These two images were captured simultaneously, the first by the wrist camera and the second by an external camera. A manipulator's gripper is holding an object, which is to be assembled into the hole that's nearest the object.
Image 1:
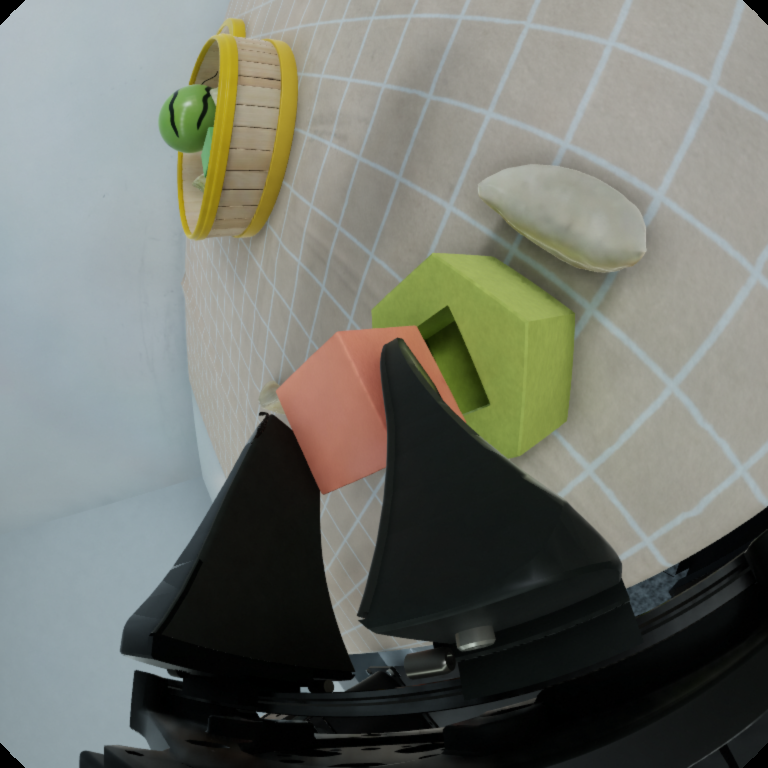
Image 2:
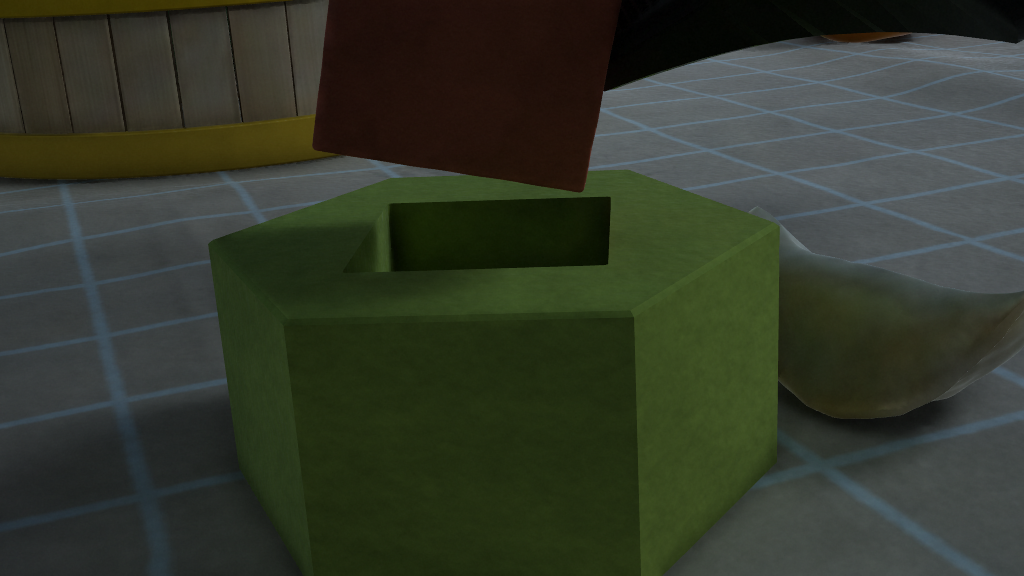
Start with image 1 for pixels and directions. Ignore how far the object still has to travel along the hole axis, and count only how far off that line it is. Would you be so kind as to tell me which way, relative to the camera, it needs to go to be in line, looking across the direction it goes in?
Toward the camera
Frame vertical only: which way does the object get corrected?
Toward the top
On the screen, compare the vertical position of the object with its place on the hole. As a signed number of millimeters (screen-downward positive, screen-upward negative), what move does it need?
-4.8 mm
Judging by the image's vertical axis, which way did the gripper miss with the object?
Down
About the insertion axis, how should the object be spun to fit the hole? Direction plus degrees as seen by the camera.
CW 5.1°
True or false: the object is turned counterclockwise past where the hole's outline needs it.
True
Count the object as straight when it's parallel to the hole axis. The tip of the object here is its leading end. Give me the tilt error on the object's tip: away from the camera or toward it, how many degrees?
Away from the camera, 13.0°
